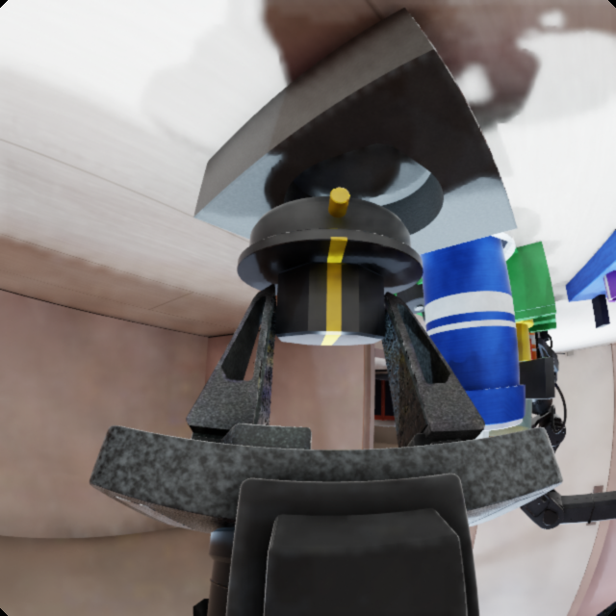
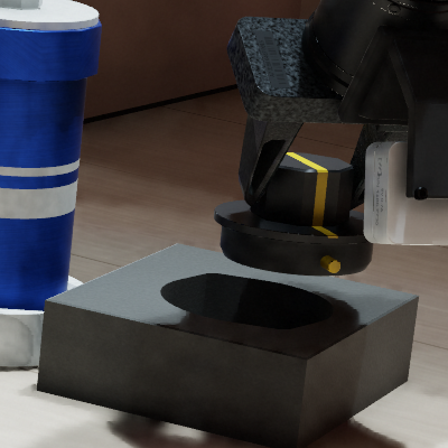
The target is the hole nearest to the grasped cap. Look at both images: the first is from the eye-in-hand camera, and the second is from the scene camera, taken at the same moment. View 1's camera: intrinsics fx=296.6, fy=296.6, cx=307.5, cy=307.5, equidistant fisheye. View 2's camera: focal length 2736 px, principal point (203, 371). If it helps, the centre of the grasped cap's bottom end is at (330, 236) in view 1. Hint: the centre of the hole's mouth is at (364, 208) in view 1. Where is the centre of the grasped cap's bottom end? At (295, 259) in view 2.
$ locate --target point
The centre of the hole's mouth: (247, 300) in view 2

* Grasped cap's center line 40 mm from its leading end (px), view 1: (329, 326)
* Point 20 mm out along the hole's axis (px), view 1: (366, 242)
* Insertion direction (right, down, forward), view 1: [0.03, -0.97, 0.25]
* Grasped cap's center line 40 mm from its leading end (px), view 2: (303, 174)
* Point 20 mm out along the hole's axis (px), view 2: (252, 258)
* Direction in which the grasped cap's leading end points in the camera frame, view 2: [-0.09, 0.96, 0.25]
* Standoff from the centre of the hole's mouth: 22 mm
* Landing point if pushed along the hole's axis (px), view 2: (289, 305)
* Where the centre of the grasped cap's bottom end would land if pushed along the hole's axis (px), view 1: (329, 197)
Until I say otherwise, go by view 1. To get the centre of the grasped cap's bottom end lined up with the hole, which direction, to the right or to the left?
Right
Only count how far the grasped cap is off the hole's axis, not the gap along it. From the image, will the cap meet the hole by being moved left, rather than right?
No
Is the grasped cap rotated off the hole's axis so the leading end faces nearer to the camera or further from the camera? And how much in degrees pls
Nearer, 2 degrees
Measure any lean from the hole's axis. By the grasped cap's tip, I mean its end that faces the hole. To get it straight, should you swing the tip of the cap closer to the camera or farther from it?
farther
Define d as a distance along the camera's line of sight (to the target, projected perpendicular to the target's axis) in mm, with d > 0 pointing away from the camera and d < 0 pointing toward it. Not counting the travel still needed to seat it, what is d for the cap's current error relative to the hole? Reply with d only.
-10
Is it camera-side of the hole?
Yes.
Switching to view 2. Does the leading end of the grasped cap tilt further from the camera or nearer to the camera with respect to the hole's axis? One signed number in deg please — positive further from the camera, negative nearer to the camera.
-2
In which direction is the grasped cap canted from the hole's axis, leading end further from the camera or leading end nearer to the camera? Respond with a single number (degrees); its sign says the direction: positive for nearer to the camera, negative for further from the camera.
2
